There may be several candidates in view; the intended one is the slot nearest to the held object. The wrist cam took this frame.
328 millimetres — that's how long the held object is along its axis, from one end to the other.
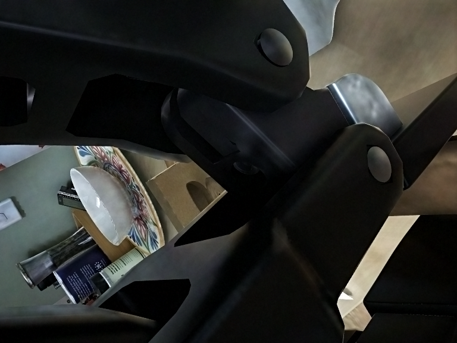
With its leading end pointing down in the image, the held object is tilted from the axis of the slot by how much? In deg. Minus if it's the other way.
-3
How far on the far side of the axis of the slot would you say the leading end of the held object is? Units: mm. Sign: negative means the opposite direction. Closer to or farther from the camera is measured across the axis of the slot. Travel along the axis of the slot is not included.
-1.5
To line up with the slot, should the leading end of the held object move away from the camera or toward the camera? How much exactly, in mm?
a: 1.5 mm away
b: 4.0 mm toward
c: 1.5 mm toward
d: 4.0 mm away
a
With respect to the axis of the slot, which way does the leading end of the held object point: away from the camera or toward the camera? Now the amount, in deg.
Away, 13°
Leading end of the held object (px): [217, 193]
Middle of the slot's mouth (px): [202, 199]
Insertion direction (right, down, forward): [-0.50, 0.18, 0.85]
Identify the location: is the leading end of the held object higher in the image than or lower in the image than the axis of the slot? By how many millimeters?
Higher, 0.8 mm
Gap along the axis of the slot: 25.6 mm
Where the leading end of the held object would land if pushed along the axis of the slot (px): [200, 198]
